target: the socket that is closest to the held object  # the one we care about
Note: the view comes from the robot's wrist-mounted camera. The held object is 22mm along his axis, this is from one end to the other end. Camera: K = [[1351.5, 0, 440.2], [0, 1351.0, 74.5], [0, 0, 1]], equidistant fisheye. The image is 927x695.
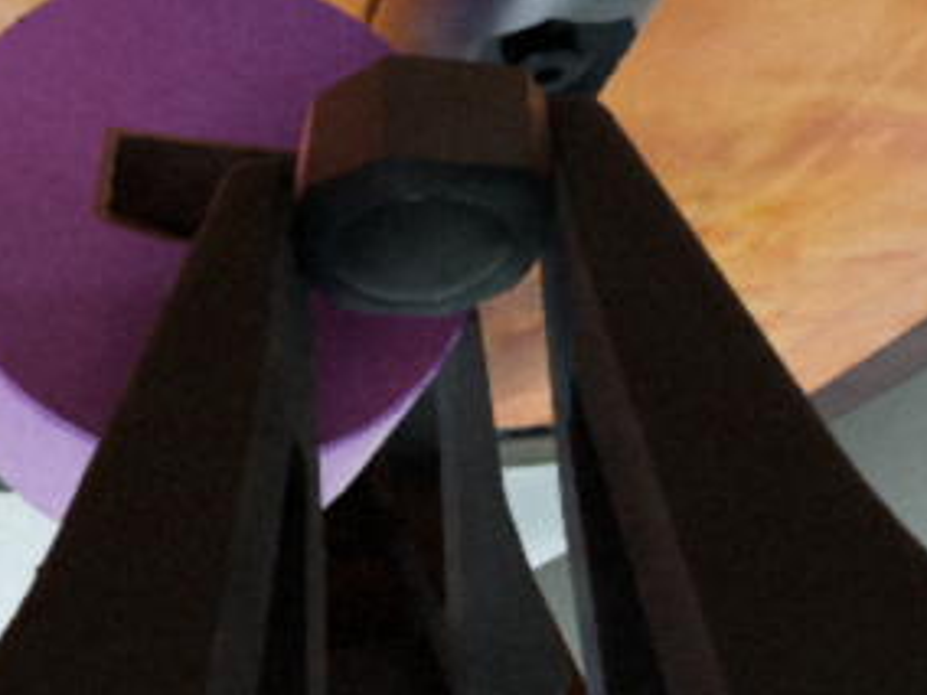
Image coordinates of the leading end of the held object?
(391, 270)
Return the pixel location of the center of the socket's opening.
(210, 192)
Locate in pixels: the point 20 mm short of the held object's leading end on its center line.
(451, 132)
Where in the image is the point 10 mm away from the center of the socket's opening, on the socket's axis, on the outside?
(228, 126)
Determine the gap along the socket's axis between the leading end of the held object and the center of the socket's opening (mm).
14.1 mm
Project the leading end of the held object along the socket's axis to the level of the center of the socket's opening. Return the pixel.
(345, 349)
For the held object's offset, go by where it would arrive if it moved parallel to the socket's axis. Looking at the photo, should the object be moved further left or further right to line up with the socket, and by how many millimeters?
Further left, 13.8 mm
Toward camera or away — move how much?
8.0 mm away from the camera.
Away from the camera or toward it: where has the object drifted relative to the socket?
Toward it
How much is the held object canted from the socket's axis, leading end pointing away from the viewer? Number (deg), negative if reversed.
6
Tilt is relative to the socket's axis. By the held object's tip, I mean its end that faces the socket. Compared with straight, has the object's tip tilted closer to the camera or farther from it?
Farther from the camera.
